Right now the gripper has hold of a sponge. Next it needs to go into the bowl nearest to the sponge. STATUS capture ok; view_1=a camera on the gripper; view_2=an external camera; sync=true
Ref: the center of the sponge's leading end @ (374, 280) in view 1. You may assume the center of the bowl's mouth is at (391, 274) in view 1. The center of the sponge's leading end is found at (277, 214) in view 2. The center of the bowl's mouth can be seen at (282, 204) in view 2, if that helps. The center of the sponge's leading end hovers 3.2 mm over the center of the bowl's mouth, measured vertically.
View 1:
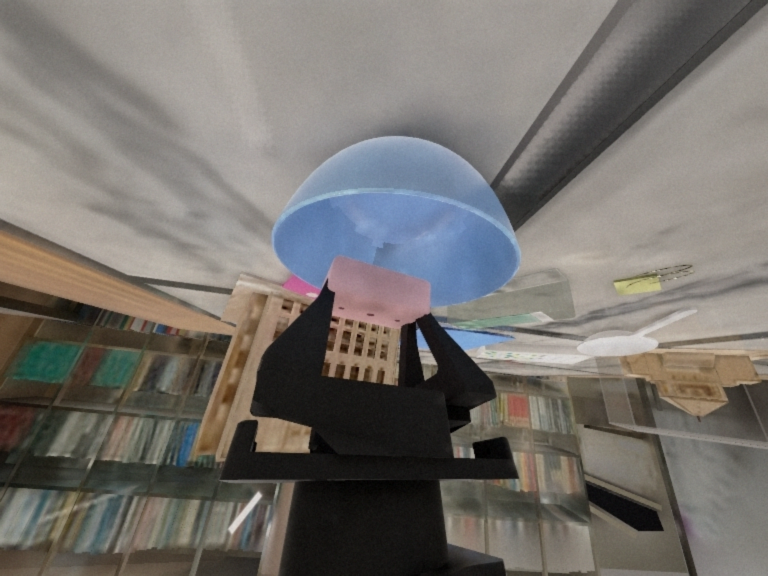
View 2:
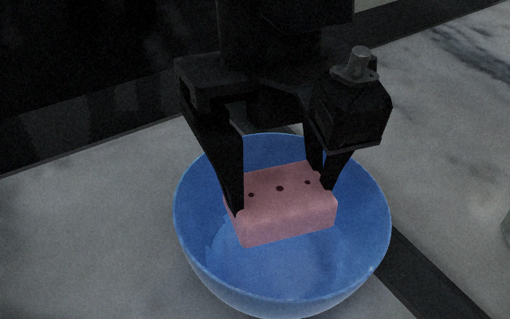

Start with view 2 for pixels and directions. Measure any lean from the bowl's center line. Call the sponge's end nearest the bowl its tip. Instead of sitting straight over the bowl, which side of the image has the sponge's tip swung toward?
Right
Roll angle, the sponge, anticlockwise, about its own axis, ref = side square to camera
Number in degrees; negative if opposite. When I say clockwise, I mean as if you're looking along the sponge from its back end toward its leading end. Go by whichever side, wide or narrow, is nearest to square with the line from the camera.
25
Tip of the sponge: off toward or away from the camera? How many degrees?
Toward, 3°
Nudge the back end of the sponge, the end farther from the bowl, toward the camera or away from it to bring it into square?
Toward the camera
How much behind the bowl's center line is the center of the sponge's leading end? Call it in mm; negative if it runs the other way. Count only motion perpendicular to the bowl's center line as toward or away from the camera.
-12.3
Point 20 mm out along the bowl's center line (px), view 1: (388, 302)
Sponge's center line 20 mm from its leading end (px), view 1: (371, 308)
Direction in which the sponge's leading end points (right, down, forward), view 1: [0.10, -0.90, 0.42]
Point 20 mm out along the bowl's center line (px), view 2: (285, 184)
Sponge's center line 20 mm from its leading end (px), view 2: (279, 193)
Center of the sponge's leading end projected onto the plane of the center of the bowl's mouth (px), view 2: (276, 217)
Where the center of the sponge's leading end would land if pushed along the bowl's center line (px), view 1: (375, 276)
